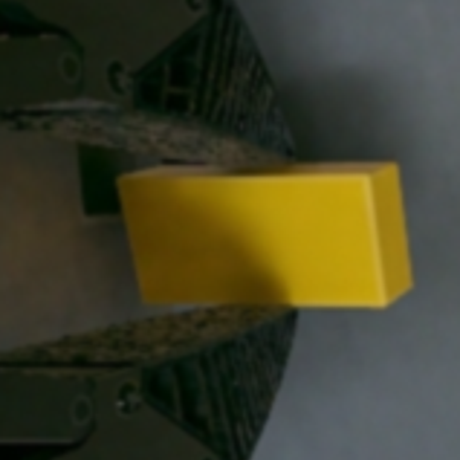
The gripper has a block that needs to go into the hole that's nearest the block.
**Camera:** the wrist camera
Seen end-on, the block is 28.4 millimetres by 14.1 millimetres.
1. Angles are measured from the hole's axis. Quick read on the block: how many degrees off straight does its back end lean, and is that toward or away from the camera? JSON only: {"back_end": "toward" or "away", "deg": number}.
{"back_end": "toward", "deg": 7}
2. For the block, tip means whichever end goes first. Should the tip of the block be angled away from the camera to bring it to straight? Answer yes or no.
no
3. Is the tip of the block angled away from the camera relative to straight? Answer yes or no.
yes
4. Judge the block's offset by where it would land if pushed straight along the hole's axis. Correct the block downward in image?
No
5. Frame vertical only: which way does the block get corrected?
Toward the top
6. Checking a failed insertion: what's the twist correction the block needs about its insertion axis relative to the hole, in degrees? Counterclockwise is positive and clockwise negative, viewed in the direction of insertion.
-11°
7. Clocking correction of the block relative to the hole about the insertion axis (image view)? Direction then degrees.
CW 11 deg
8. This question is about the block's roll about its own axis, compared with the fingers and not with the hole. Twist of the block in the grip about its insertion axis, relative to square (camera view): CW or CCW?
CCW
